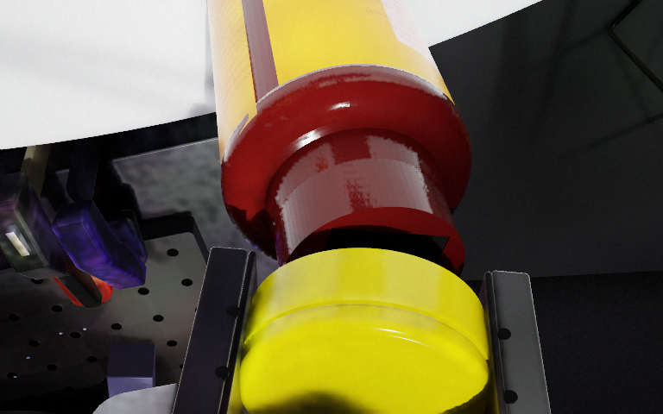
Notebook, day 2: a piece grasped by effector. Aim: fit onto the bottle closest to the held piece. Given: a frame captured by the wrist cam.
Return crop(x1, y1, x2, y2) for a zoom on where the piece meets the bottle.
crop(220, 44, 590, 414)
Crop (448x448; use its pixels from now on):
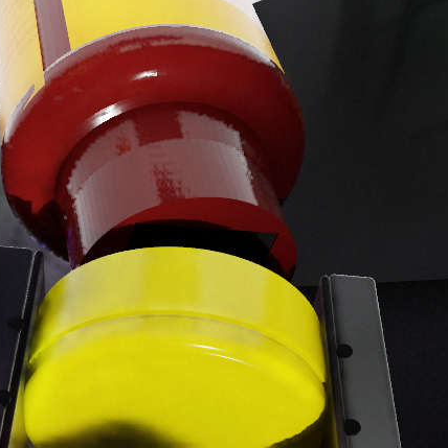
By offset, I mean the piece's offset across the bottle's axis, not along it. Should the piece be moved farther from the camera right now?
No
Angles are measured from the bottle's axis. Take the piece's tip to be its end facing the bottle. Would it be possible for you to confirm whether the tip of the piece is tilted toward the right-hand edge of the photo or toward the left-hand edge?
It is tilted toward the right-hand edge.
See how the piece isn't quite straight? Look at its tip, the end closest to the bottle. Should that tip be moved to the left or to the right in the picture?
Left
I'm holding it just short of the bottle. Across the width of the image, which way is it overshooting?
To the left.
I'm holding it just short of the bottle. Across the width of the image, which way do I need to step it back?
To the right.
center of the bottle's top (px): [186, 279]
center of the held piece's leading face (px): [177, 341]
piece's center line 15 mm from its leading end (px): [172, 437]
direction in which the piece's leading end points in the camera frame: [0.08, -0.71, 0.70]
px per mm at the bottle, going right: 7.0
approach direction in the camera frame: [-0.16, -0.68, 0.71]
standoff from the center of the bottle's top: 8.0 mm
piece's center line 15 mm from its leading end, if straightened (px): [199, 434]
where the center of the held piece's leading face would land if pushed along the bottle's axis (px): [166, 297]
